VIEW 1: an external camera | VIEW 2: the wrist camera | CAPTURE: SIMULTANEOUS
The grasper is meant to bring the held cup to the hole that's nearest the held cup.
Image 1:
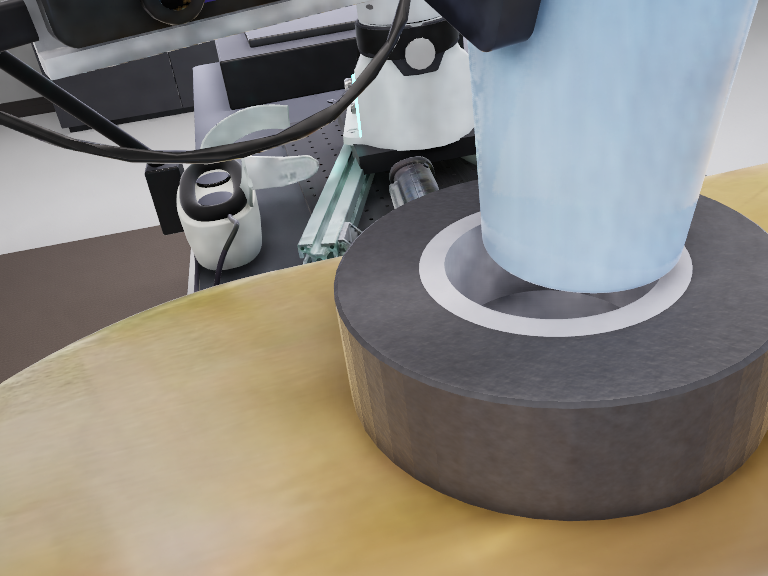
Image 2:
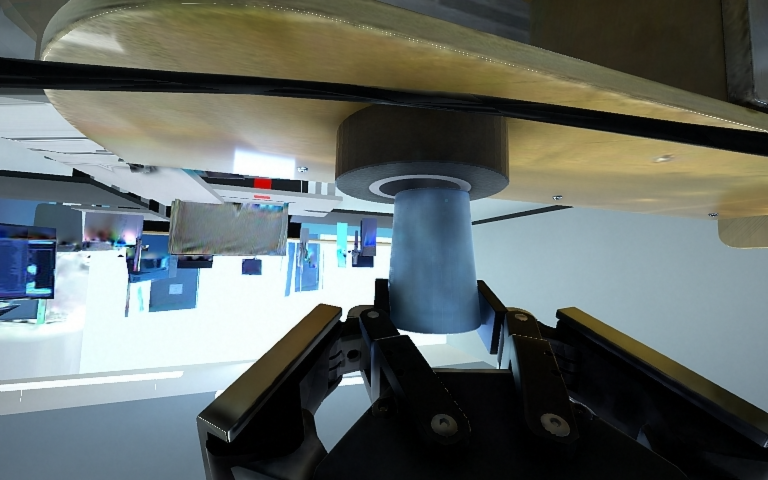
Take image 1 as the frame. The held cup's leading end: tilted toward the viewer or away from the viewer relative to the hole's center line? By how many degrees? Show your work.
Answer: If it were straight, the held cup would be seen about 61° from end-on
It's seen about 59° from end-on
Its back end leans 61 - 59 = 2° toward the viewer, so its leading end points away from the viewer
=> away, 2°
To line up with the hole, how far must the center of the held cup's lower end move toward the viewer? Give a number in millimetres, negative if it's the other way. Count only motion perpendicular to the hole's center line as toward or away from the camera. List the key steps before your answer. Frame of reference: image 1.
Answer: Image 1: leading end at [578, 240], hole at [550, 258]
Image 2: leading end at [431, 193], hole at [419, 189]
Let g be the gap along the axis, d the offset away from image 1's camera, and s the offset to the right in image 1
s ≈ 5.5 mm
In image 1 it looks 3.4 mm out along the axis: 0.86 g + 0.5 d - 0.01 s = 3.4
In image 2 it looks 6.3 mm across the axis (right is positive): 0.77 d + 0.64 s = 6.3
Solving: g = 1.9 mm, d = 3.6 mm
=> 3.6
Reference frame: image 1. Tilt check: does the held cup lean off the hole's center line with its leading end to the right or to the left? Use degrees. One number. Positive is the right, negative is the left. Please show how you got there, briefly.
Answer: Leading end at [578, 240]
30 mm back along its center line: [594, 93]
If it were straight, that would be at [583, 91]
The difference has a component of 10.7 px to the right
At about 5.93 px/mm, that's 10.7 / 5.93 = 1.8 mm
Its back end leans asin(1.8 / 30) = 3° that way, so its leading end points to the left
=> -3
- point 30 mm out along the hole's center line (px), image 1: [551, 110]
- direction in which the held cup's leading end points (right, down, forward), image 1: [0.06, 0.82, 0.56]
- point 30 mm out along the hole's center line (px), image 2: [418, 247]
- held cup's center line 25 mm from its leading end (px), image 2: [431, 241]
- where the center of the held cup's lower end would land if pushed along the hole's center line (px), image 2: [431, 190]
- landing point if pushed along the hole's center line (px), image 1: [578, 249]
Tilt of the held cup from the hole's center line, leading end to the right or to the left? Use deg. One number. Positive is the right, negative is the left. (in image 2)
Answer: -1
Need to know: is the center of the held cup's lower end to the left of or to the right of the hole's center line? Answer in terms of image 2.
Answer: right
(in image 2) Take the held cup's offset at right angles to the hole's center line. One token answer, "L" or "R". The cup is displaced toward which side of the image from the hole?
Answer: R
